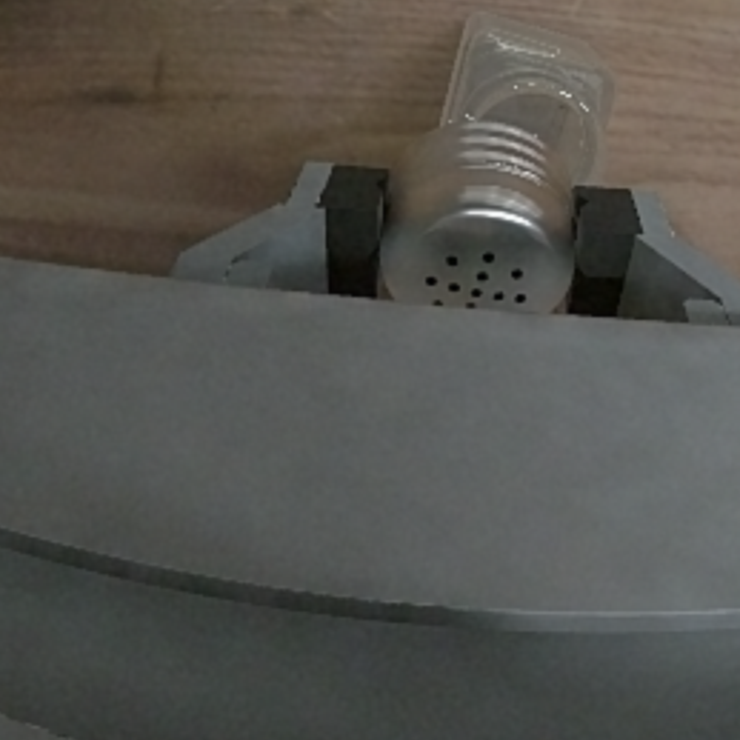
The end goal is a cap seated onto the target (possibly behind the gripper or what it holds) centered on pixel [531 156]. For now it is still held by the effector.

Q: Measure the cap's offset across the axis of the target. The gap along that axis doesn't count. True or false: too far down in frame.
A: True
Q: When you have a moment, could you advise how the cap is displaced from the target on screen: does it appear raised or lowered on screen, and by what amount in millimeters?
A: Lowered, 3.7 mm
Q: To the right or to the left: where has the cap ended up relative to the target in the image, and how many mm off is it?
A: To the left, 9.9 mm
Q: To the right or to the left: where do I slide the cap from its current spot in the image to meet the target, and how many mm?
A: To the right, 9.9 mm
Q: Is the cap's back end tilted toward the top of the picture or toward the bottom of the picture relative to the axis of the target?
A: down
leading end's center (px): (479, 199)
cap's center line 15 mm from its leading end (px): (477, 258)
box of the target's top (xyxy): [454, 80, 607, 229]
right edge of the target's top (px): (608, 158)
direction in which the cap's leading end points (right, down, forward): [0.06, -0.66, 0.75]
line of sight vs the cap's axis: 39 deg
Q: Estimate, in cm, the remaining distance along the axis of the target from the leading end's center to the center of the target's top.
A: Unclear when looking along the axis: about 0.70 to 2.20 cm. A look from the side would help.
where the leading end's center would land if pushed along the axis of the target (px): (480, 173)
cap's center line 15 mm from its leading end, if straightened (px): (478, 228)
